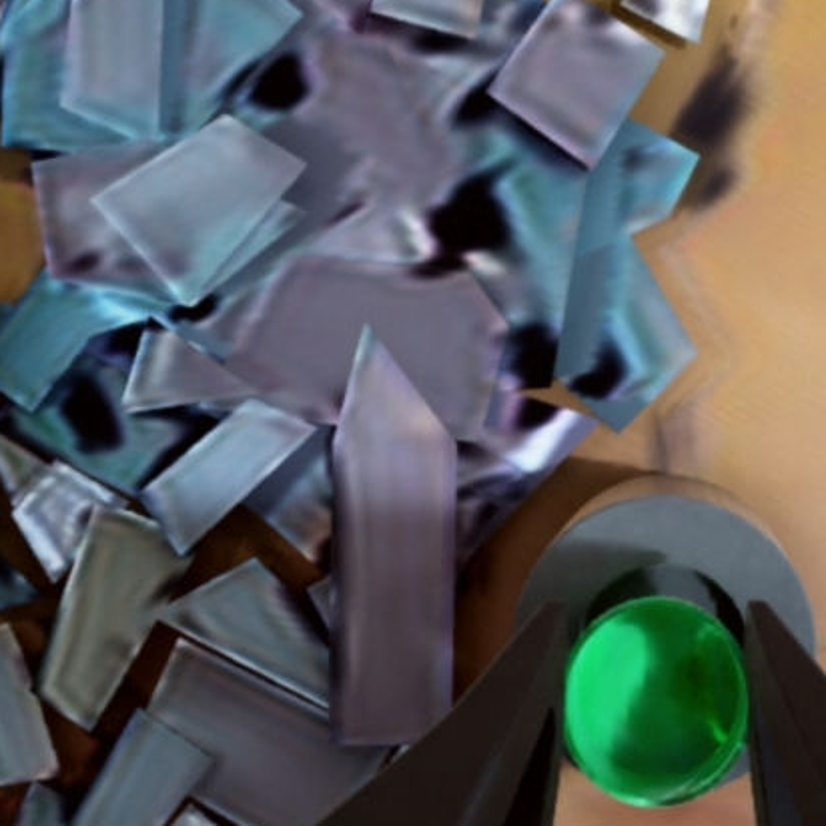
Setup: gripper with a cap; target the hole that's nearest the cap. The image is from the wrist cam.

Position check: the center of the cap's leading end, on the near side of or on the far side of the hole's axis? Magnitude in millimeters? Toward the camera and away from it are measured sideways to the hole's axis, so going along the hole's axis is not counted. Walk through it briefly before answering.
Leading end at (658, 687), hole at (663, 648)
Gap along the axis ≈ 10.7 mm
Pushed straight in, it lands at (660, 661)
Its miss has a component of 13.1 px to the far side
Scale that way ≈ 5.39 px/mm
Offset = 13.1 / 5.39 = 2.4 mm
Final answer: far side, 2.4 mm
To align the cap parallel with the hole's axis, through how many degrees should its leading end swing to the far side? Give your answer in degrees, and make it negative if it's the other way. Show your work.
If it were straight, the cap would be seen about 24° from end-on
It's seen about 9° from end-on
Its tail end leans 24 - 9 = 15° to the near side, so its leading end points to the far side
Final answer: -15
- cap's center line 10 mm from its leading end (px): (656, 698)
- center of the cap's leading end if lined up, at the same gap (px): (661, 673)
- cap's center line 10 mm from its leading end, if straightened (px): (656, 716)
